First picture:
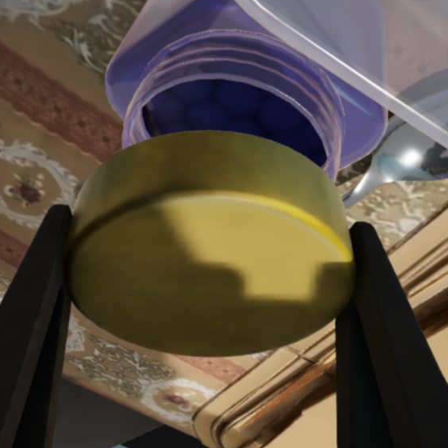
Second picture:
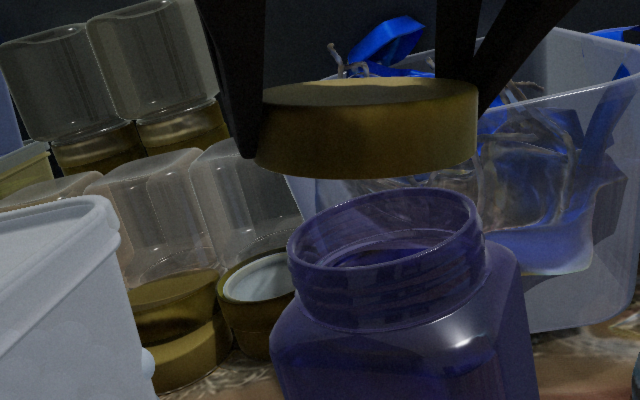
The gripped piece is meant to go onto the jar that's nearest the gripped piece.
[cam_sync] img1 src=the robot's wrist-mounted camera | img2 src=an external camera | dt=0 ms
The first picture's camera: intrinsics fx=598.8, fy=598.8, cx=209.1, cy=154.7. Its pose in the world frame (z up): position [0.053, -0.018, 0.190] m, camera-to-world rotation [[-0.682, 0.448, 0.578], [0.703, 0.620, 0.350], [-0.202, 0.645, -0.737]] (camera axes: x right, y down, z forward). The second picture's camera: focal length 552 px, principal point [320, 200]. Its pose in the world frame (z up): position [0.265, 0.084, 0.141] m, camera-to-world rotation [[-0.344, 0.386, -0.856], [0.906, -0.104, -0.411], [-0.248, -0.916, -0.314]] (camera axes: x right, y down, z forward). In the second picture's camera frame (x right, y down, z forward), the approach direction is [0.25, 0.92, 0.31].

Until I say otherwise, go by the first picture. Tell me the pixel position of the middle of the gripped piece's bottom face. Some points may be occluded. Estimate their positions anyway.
[209, 228]
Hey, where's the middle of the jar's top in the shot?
[225, 164]
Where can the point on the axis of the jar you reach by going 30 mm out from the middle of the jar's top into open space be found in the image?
[198, 262]
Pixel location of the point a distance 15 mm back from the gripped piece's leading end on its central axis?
[208, 288]
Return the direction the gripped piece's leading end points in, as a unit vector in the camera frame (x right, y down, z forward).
[0.02, -0.70, 0.71]
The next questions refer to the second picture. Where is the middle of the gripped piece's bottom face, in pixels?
[362, 149]
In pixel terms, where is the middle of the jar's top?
[378, 222]
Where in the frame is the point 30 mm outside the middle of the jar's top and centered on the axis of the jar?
[352, 115]
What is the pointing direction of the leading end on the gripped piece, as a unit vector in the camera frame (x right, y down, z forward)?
[0.05, 0.95, 0.31]
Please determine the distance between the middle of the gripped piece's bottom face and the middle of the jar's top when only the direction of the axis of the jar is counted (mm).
20.8 mm
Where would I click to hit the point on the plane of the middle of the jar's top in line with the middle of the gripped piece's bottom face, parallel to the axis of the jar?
[379, 221]
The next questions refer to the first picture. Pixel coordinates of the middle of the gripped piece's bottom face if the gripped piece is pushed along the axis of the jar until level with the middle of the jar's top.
[227, 164]
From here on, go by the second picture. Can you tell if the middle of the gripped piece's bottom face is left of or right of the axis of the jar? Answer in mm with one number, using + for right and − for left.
0.3
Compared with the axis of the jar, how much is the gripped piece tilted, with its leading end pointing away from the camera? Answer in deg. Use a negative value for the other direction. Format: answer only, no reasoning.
-1.1
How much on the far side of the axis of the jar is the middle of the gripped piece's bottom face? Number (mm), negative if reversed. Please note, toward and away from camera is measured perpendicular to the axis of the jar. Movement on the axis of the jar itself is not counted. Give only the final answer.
0.4
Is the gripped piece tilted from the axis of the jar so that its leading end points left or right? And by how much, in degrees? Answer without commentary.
left, 11.3°
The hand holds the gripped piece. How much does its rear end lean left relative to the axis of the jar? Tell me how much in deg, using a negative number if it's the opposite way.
-11.3
